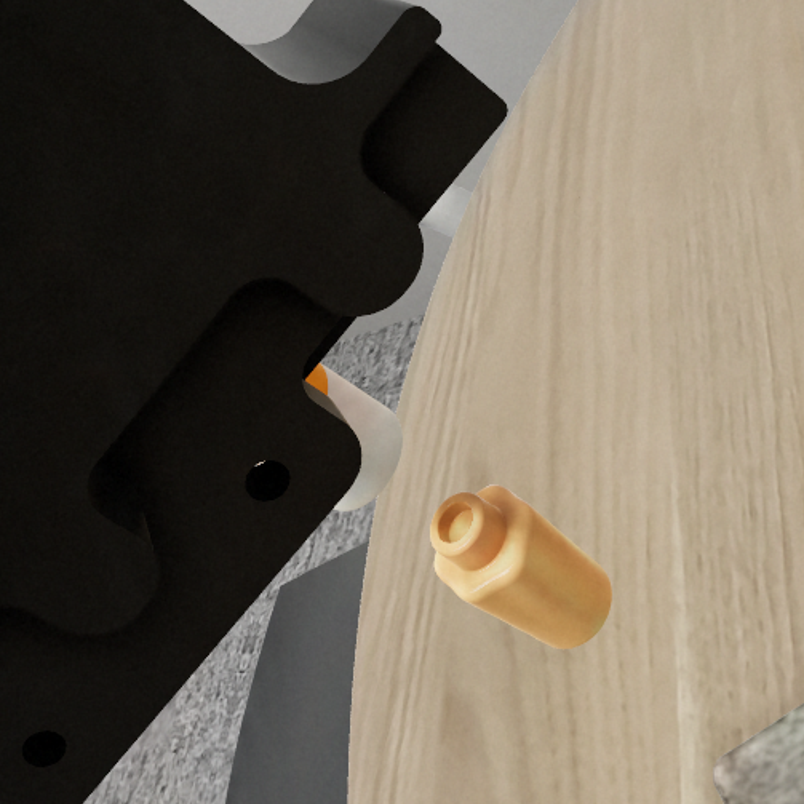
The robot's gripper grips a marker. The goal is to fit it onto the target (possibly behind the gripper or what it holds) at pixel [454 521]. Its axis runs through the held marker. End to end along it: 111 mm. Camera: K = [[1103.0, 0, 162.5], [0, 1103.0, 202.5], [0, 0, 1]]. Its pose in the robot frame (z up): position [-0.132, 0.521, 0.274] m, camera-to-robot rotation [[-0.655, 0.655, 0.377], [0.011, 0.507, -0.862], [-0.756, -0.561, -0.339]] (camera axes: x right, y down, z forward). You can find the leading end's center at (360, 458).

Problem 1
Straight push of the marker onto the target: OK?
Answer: Not yet. Swing the marker's tail end 3.3° further from the camera, pivoting on its leading end. Move the marker 4 mm nearer to the camera. Then push it straight on.
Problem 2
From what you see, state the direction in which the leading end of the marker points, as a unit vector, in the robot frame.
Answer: [0.00, -0.07, -1.00]
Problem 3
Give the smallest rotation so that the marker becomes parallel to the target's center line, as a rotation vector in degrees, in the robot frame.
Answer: [4, 0, 0]
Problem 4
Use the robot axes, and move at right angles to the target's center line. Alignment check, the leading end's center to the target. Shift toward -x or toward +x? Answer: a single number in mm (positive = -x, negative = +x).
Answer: 2
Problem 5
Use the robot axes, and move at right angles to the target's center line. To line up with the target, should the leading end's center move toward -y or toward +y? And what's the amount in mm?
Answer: 3 mm +y
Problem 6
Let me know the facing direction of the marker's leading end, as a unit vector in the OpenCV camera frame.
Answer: [0.75, 0.52, 0.40]
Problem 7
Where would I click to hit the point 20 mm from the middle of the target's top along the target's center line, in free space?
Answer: (366, 460)
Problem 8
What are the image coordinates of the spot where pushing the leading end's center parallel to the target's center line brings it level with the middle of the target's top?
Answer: (438, 512)
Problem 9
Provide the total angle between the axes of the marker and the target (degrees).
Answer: 3.9
